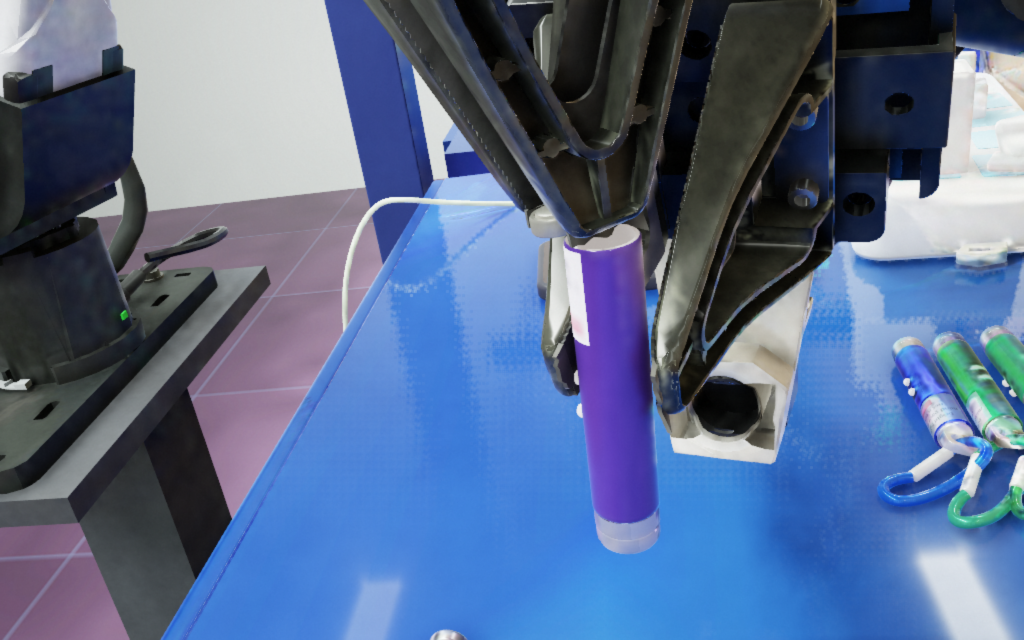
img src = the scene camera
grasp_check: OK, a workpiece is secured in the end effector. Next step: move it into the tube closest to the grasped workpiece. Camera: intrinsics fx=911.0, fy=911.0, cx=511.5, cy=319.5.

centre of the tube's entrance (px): (602, 236)
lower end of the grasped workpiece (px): (558, 228)
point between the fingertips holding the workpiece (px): (582, 212)
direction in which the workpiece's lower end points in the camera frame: [0.21, 0.89, 0.41]
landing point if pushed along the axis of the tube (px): (560, 241)
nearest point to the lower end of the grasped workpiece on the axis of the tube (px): (600, 223)
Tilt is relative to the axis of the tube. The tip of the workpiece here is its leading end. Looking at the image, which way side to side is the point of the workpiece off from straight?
Right
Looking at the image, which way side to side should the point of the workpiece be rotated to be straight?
Left
